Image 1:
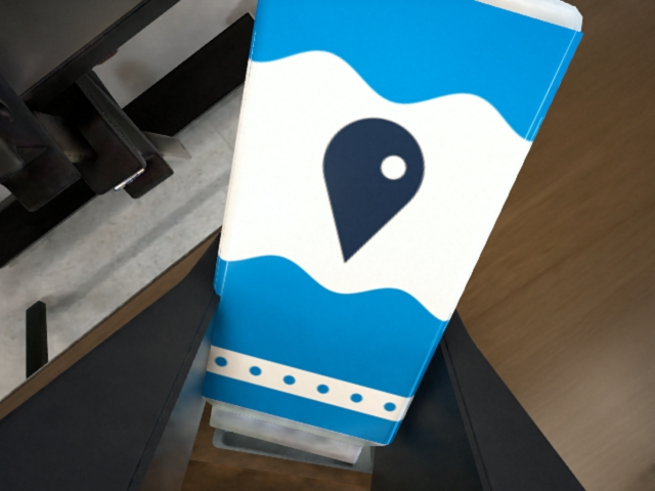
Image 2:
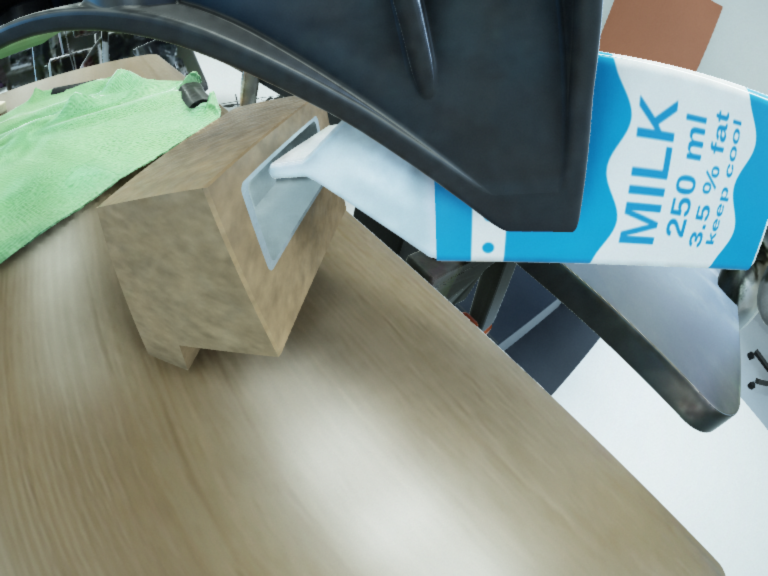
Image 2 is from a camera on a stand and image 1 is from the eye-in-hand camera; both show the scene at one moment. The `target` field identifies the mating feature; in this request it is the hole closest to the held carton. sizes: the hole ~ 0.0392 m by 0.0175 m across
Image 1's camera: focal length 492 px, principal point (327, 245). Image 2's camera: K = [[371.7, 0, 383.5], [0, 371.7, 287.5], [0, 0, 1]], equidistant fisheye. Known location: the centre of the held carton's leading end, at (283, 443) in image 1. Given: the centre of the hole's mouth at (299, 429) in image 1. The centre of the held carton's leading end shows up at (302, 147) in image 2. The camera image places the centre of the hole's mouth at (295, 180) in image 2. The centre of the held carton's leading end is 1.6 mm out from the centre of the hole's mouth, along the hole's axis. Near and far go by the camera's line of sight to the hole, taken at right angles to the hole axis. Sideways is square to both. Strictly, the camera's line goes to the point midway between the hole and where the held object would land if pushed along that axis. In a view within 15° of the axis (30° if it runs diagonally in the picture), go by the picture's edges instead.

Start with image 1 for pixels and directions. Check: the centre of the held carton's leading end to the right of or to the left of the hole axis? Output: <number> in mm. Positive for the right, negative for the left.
-2.9
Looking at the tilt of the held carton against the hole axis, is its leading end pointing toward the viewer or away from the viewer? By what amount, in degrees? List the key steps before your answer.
If it were straight, the held carton would be seen about 39° from end-on
It's seen about 40° from end-on
Its tail end leans 40 - 39 = 1° away from the viewer, so its leading end points toward the viewer
=> 1° toward
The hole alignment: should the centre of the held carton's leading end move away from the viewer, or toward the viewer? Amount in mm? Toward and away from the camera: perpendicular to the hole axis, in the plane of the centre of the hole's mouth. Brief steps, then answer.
Image 1: leading end at (283, 443), hole at (299, 429)
Image 2: leading end at (302, 147), hole at (295, 180)
Let g be the gap along the axis, d the offset away from image 1's camera, and s the offset to the right in image 1
s ≈ -2.9 mm
In image 1 it looks -4.4 mm out along the axis: 0.66 g + 0.75 d + 0.01 s = -4.4
In image 2 it looks -7.7 mm across the axis (down is positive): 0.98 d + 0.2 s = -7.7
Solving: g = 1.6 mm, d = -7.3 mm
=> 7.3 mm away
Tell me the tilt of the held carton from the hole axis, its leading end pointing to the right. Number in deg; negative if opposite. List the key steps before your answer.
Leading end at (283, 443)
50 mm back along its center line: (331, 280)
If it were straight, that would be at (335, 282)
The difference has a component of 4.6 px to the left
At about 4.91 px/mm, that's 4.6 / 4.91 = 0.9 mm
Its tail end leans asin(0.9 / 50) = 1° that way, so its leading end points to the right
=> 1
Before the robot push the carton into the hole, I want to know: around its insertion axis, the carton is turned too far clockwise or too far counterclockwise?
Too far clockwise
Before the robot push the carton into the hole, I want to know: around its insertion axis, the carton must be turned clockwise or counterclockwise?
Counterclockwise
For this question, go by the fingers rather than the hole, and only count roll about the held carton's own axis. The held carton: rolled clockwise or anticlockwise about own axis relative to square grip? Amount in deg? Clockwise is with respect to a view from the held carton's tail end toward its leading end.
6° clockwise
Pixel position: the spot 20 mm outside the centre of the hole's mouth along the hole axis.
(318, 375)
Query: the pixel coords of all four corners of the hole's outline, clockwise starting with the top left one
(231, 392), (367, 416), (373, 470), (220, 446)
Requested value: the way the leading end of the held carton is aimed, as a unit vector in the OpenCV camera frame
[-0.24, 0.85, 0.47]
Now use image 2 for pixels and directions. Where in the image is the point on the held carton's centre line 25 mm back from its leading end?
(412, 139)
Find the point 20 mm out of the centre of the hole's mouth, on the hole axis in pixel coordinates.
(381, 174)
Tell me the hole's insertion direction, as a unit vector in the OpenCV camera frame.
[-0.98, -0.02, 0.20]
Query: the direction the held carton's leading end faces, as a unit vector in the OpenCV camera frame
[-0.98, -0.01, 0.18]
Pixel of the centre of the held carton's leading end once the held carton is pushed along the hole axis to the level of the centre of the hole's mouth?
(296, 147)
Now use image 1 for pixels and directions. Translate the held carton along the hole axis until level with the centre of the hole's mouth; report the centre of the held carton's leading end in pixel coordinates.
(281, 447)
